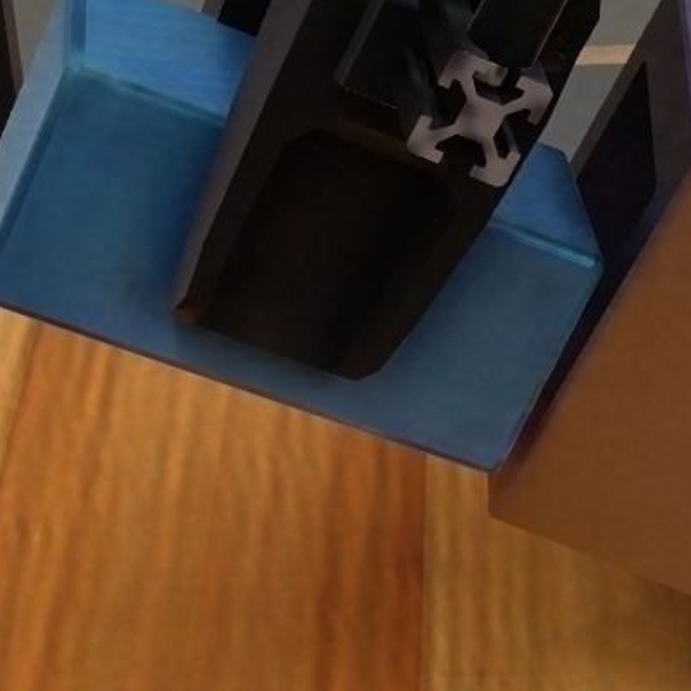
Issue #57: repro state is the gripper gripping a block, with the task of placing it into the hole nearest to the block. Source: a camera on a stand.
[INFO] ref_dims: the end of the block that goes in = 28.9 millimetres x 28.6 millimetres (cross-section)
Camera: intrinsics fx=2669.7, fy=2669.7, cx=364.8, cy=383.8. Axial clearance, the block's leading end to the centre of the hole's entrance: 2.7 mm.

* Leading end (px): [536, 313]
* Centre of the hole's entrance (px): [588, 228]
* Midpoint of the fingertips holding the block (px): [251, 265]
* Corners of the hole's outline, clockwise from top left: [645, 56], [658, 187], [529, 406], [527, 264]
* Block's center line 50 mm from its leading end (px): [119, 161]
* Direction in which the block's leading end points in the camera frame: [0.91, 0.32, 0.27]
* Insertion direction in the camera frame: [0.91, 0.36, 0.19]
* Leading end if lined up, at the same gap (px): [567, 219]
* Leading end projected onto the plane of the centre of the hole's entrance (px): [557, 322]
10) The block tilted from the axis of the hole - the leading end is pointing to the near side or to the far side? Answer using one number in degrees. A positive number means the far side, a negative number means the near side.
5
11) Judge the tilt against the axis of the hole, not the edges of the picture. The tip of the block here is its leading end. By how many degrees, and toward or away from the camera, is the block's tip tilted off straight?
5 degrees, away from the camera.
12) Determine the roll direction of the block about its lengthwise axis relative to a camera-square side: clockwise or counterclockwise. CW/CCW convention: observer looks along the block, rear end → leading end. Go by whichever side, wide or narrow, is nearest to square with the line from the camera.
Clockwise
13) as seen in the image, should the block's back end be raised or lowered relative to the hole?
it should be raised.
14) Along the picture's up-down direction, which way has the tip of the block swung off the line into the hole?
Upward
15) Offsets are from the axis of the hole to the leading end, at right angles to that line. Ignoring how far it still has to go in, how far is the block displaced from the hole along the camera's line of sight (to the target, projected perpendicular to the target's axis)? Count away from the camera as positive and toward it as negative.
-3.3 mm
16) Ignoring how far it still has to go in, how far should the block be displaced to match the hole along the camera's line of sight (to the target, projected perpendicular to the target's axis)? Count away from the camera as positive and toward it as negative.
+3.3 mm
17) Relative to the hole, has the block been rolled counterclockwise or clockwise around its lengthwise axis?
Counterclockwise
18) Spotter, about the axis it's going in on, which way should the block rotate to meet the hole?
Clockwise
